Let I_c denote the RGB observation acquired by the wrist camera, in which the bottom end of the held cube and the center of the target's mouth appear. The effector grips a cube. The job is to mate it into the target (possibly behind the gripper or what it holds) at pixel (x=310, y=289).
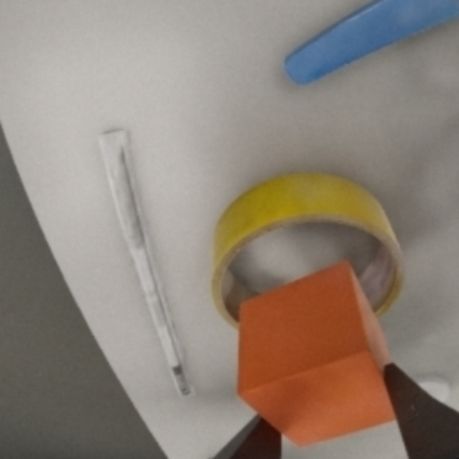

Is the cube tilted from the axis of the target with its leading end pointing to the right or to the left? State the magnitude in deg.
right, 1.4°
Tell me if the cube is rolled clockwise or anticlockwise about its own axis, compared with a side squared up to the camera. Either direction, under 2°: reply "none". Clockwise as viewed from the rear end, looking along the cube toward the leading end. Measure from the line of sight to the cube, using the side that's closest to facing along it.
anticlockwise
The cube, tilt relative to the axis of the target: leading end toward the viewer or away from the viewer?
away
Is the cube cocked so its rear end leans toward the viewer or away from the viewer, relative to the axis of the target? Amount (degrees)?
toward, 5.8°
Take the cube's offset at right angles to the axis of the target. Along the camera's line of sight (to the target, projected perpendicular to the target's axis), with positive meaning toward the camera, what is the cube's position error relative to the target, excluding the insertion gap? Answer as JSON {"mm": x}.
{"mm": -9.5}
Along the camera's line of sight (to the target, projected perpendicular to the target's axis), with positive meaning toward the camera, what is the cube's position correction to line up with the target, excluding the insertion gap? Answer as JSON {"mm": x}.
{"mm": 9.5}
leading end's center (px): (316, 318)
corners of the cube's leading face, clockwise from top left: (238, 302), (347, 258), (383, 333), (291, 365)
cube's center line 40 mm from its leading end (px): (326, 392)
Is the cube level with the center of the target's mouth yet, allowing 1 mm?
no
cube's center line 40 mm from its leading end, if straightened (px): (329, 396)
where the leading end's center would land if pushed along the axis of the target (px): (313, 302)
